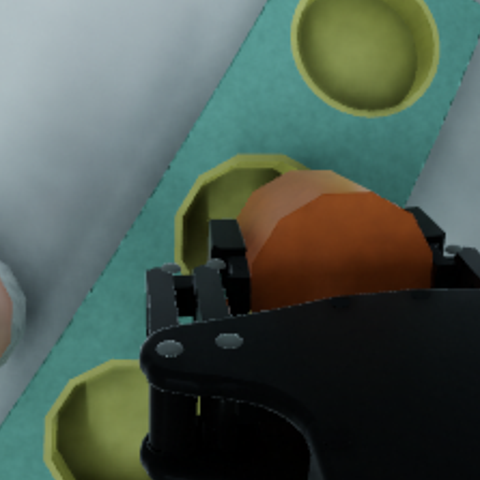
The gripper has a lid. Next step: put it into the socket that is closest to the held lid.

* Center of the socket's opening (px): (261, 238)
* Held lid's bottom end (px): (306, 245)
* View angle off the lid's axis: 18°

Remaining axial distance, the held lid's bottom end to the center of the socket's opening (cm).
Unclear when looking along the axis: about 0.40 to 2.70 cm. A look from the side would settle it.
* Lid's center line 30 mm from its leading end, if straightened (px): (335, 239)
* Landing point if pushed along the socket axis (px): (297, 246)

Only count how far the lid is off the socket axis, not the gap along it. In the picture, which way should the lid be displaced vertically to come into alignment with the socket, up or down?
Up

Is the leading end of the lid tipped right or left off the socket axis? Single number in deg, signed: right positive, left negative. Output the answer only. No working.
1

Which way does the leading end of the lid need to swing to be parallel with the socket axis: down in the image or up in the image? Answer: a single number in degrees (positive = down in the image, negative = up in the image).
16

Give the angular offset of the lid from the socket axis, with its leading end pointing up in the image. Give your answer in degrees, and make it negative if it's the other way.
16
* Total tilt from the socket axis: 16°
